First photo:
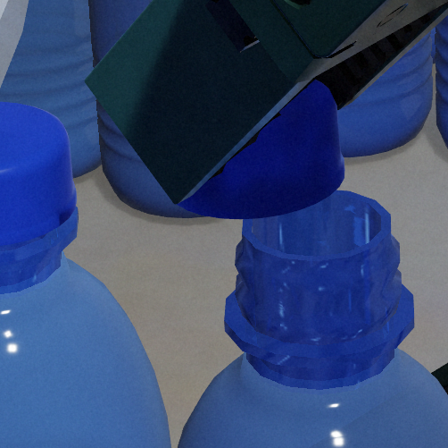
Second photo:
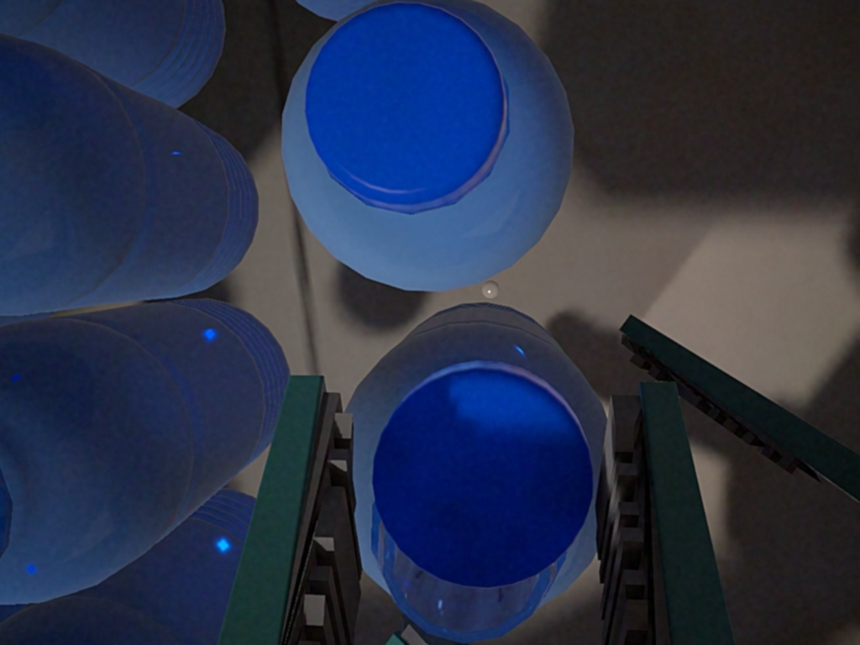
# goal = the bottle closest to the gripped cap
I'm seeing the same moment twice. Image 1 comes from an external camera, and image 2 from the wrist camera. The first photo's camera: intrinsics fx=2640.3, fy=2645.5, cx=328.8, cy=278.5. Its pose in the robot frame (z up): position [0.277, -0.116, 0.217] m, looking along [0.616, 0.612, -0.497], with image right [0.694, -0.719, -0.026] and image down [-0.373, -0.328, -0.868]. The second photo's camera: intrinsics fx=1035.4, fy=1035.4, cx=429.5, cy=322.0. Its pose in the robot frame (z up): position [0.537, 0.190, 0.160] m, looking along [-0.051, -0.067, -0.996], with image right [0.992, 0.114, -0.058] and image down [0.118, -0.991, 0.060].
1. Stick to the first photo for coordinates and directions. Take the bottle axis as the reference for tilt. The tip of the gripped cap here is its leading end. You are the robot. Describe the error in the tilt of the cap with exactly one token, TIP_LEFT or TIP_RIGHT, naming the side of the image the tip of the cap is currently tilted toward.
TIP_RIGHT
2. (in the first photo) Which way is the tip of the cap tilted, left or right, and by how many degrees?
Right, 3 degrees
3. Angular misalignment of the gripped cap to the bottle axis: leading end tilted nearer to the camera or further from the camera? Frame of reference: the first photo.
Nearer
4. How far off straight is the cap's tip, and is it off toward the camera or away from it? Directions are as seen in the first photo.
2°, toward the camera
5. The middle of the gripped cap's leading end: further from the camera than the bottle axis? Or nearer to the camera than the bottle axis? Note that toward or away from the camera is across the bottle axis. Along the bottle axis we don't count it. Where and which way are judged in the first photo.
Further
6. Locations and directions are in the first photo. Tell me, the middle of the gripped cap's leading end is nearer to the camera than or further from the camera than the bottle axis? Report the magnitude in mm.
10.7 mm further
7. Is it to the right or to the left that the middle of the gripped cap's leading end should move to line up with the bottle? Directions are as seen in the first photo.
Right
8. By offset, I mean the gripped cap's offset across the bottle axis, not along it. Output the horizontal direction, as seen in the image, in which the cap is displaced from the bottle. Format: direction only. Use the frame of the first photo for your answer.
left
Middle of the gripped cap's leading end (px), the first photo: (256, 179)
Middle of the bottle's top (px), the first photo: (316, 223)
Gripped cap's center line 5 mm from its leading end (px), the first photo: (253, 151)
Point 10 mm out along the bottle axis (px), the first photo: (314, 168)
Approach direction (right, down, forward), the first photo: [0.03, 0.87, 0.50]
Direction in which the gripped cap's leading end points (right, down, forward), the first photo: [0.08, 0.88, 0.46]
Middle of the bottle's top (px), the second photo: (466, 559)
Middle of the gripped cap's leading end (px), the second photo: (483, 465)
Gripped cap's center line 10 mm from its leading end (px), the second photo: (482, 475)
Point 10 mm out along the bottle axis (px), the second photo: (465, 581)
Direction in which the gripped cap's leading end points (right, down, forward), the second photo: [0.06, 0.01, 1.00]
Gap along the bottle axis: 2.8 mm
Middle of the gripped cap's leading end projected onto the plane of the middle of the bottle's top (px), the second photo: (483, 461)
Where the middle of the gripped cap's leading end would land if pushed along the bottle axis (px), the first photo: (256, 194)
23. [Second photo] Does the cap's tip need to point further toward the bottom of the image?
No
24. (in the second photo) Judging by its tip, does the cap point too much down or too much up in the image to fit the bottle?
down
